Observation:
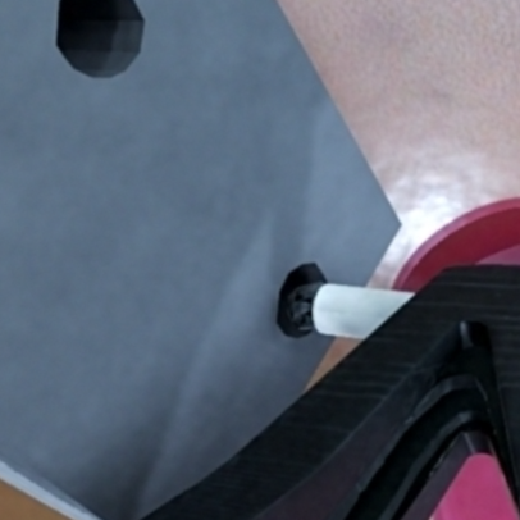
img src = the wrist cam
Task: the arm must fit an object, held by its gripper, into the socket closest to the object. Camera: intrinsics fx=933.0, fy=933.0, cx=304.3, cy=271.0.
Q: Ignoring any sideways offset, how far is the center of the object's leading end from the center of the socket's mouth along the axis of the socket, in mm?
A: 1.5 mm

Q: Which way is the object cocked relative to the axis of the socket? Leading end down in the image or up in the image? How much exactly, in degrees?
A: Down, 6.6°

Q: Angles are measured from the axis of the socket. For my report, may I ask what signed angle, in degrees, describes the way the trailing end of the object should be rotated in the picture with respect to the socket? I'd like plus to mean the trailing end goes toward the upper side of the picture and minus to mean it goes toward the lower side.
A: -6.6°

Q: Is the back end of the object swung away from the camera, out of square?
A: Yes

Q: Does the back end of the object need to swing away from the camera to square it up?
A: No

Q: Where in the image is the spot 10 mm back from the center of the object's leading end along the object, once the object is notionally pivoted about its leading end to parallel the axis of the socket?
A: (346, 317)

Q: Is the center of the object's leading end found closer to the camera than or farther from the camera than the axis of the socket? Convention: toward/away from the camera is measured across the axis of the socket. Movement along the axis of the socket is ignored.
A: Closer

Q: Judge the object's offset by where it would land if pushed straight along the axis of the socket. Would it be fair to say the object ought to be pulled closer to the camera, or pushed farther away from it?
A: pushed

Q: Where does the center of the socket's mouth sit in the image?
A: (303, 302)

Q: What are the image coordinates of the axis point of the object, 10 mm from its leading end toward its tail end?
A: (355, 310)

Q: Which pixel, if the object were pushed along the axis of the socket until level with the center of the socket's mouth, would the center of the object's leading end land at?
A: (280, 300)

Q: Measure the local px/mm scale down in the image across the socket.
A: 7.1

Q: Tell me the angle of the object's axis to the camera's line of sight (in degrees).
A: 61.2°

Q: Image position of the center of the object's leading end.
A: (288, 303)

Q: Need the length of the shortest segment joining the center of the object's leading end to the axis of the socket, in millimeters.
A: 5.1 mm
